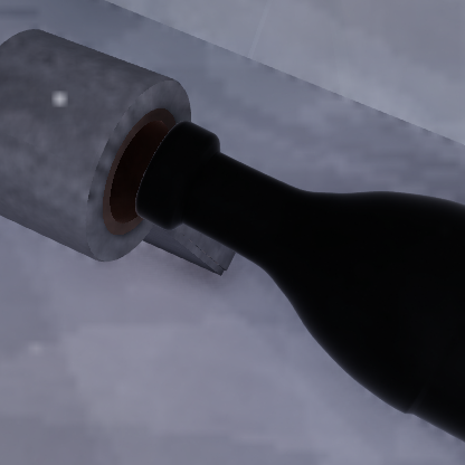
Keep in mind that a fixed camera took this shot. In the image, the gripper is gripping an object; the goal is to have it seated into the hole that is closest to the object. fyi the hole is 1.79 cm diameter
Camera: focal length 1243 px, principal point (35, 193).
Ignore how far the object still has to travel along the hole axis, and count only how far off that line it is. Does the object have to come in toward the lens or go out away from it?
out
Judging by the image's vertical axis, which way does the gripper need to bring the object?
Down
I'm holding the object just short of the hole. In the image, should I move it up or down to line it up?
down
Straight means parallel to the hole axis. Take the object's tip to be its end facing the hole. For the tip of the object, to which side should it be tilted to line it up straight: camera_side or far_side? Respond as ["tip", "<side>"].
["tip", "far_side"]
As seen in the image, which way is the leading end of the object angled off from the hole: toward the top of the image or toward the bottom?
top
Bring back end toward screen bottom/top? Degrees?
Toward screen top, 5°
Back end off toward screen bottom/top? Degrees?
Toward screen bottom, 5°
